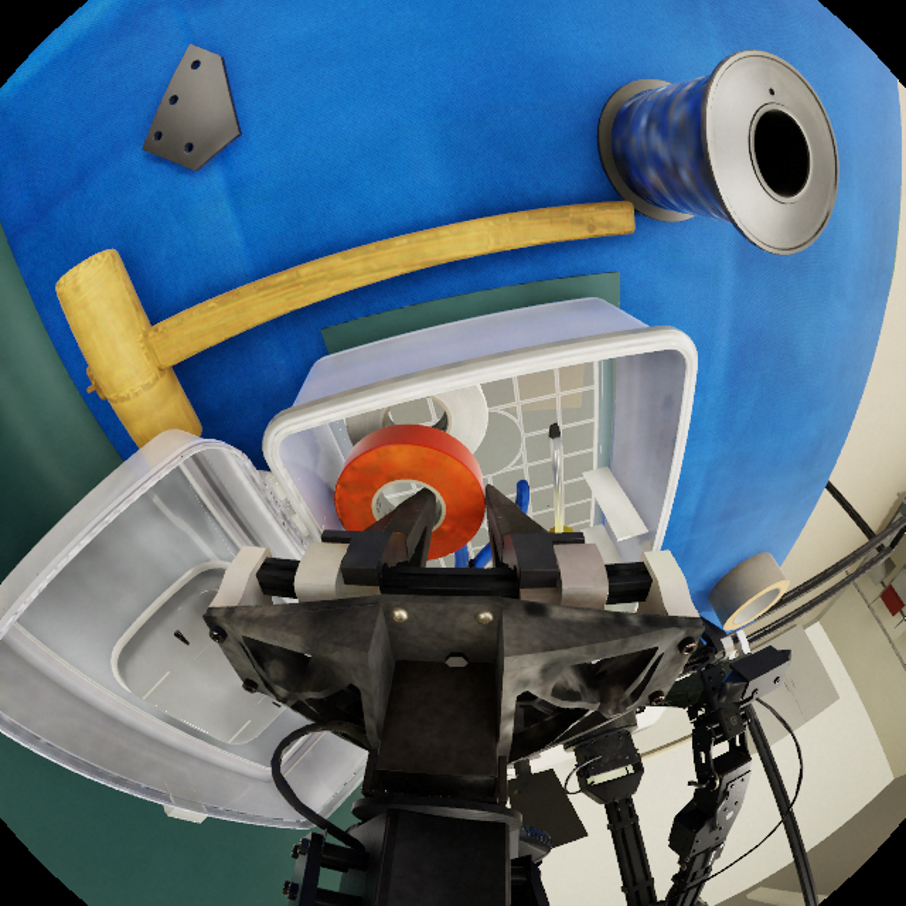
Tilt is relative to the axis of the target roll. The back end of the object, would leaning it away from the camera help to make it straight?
Yes

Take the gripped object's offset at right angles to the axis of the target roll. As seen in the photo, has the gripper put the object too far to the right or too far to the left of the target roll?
It has put it too far to the left.

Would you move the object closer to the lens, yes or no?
Yes

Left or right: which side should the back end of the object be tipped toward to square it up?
Right

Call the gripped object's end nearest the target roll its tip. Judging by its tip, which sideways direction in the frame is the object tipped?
Right

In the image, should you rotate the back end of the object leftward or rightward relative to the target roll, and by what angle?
Rightward, 6.2°
